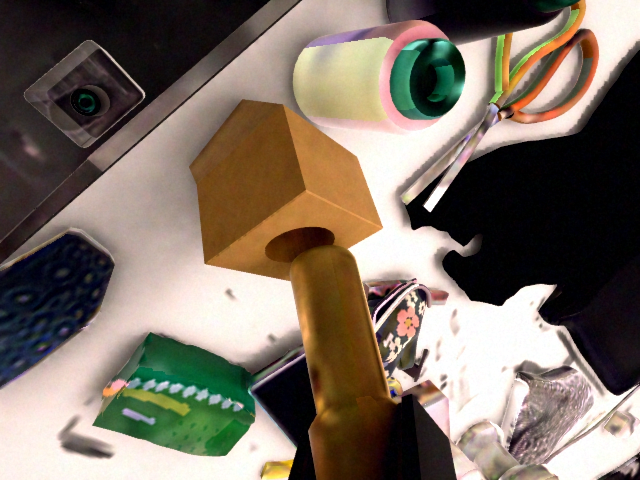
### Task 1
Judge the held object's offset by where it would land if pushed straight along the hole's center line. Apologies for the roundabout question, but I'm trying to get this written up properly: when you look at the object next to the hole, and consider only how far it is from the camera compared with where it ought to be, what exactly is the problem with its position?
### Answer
It's too far from the camera

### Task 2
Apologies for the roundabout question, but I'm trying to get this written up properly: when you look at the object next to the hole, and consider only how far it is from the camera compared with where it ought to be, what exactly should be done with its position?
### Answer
Move it closer to the camera

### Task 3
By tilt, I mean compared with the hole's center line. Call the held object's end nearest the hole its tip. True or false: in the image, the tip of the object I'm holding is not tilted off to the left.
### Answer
True

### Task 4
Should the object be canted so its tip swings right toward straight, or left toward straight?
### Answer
Left

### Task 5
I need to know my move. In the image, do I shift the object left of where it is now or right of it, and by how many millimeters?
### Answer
Left of it, 8 mm

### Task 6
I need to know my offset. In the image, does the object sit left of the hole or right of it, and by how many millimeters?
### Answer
Right of it, 8 mm

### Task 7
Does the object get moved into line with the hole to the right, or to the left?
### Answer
left

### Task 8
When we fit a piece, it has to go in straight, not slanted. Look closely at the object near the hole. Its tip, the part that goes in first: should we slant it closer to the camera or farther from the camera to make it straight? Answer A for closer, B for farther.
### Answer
A
